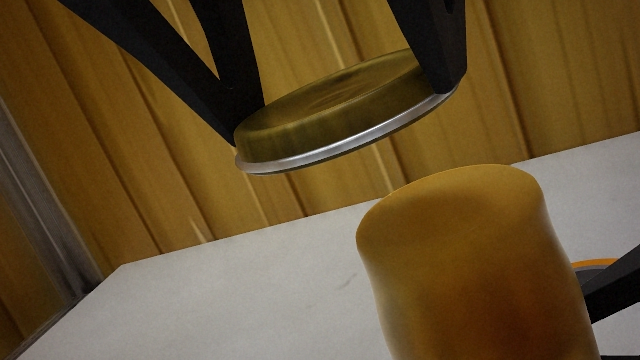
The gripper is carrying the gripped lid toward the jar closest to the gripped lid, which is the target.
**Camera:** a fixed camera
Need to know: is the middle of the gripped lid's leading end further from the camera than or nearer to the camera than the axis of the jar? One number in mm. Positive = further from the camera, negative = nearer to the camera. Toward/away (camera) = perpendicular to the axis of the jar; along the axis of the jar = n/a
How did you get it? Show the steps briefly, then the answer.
Lower end at [347, 122], jar at [439, 199]
Gap along the axis ≈ 30.8 mm
Pushed straight on, it lands at [388, 230]
Its miss has a component of 12.2 px nearer to the camera
Scale that way ≈ 1.42 px/mm
Offset = 12.2 / 1.42 = 8.6 mm
=> -8.6

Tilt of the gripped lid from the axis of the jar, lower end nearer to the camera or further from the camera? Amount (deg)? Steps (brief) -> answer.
Lower end at [347, 122]
10 mm back along its center line: [332, 85]
If it were straight, that would be at [333, 84]
The difference has a component of 0.1 px nearer to the camera
At about 0.59 px/mm, that's 0.1 / 0.59 = 0.2 mm
Its top leans asin(0.2 / 10) = 1° that way, so its lower end points further from the camera
=> 1 deg further

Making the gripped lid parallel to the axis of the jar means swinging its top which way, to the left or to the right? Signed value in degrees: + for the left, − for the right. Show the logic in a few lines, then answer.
Lower end at [347, 122]
10 mm back along its center line: [332, 85]
If it were straight, that would be at [333, 84]
The difference has a component of 0.9 px to the left
At about 4.11 px/mm, that's 0.9 / 4.11 = 0.2 mm
Its top leans asin(0.2 / 10) = 1° that way, so its lower end points to the right
=> -1

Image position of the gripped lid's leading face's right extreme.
[460, 77]

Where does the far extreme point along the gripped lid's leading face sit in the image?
[345, 100]

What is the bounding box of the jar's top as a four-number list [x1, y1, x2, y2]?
[357, 161, 530, 245]

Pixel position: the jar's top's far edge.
[426, 174]

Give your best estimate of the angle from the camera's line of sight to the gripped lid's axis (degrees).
78

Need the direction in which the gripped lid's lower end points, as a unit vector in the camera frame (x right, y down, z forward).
[0.38, 0.88, 0.28]

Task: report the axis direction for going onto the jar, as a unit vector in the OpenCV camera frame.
[0.36, 0.89, 0.27]
